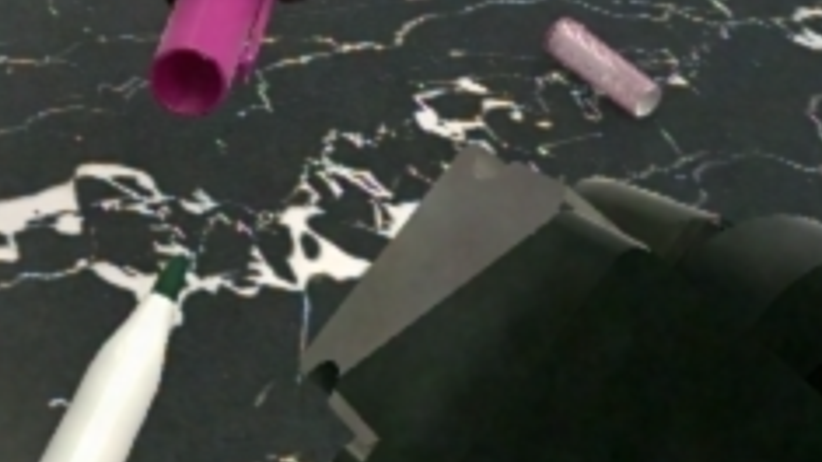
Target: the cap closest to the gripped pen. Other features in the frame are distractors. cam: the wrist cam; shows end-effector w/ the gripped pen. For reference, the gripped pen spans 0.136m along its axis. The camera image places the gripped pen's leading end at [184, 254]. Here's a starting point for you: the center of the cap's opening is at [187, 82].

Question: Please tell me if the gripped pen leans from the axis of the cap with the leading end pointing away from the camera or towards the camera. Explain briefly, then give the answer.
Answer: If it were straight, the gripped pen would be seen about 38° from end-on
It's seen about 66° from end-on
Its back end leans 66 - 38 = 28° away from the camera, so its leading end points towards the camera
So: towards
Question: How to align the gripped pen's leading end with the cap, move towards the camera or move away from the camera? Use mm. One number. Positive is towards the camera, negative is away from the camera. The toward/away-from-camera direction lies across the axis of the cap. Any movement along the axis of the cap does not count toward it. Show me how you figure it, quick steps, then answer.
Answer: Leading end at [184, 254], cap at [187, 82]
Gap along the axis ≈ 24.5 mm
Pushed straight in, it lands at [217, 146]
Its miss has a component of 50.9 px away from the camera
Scale that way ≈ 6.29 px/mm
Offset = 50.9 / 6.29 = 8.1 mm
So: 8.1
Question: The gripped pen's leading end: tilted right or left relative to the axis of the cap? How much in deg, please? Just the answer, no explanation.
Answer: right, 7°
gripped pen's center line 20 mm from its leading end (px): [112, 399]
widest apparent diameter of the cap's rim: 69 px
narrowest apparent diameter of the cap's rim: 59 px
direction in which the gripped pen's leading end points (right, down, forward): [0.43, -0.75, 0.50]
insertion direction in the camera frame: [0.22, -0.46, 0.86]
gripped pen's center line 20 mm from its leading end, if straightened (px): [150, 362]
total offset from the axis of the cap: 10.4 mm
